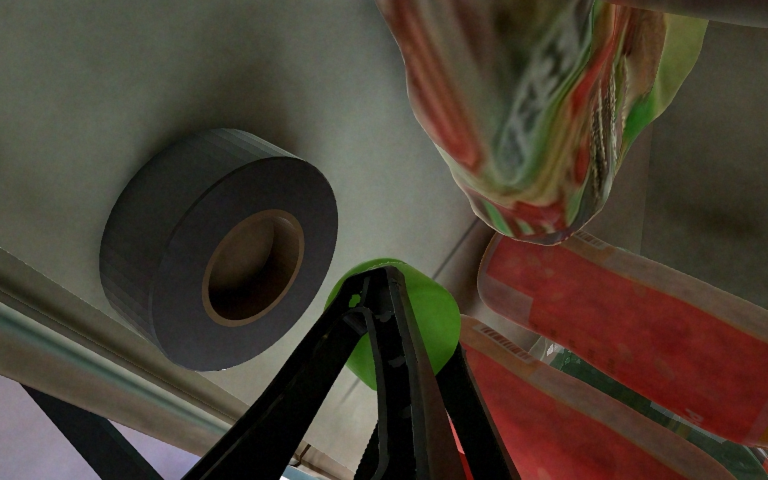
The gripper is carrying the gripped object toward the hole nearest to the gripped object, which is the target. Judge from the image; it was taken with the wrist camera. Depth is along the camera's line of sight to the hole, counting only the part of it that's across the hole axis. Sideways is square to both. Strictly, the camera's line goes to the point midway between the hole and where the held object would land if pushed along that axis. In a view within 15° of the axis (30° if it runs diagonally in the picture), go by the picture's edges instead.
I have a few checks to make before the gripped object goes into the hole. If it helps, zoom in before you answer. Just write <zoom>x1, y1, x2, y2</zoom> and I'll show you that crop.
<zoom>100, 0, 490, 390</zoom>
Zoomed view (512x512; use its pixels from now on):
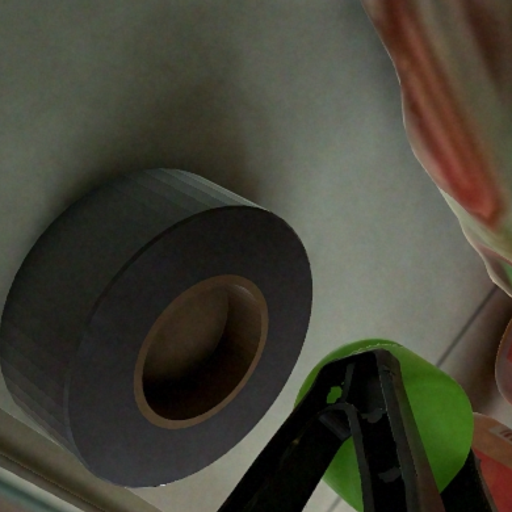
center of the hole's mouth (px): [205, 353]
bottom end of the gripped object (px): [358, 407]
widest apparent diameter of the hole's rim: 153 px
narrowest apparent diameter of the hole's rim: 97 px
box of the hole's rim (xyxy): [142, 283, 261, 420]
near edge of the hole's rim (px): [160, 326]
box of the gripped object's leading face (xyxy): [290, 335, 420, 476]
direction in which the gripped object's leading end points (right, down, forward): [-0.53, -0.31, 0.79]
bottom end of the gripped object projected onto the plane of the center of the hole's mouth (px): [234, 329]
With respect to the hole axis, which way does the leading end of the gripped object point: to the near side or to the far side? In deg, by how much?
21° to the far side
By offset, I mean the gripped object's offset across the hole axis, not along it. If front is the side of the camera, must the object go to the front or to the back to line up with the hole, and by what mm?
To the front, 3.7 mm.
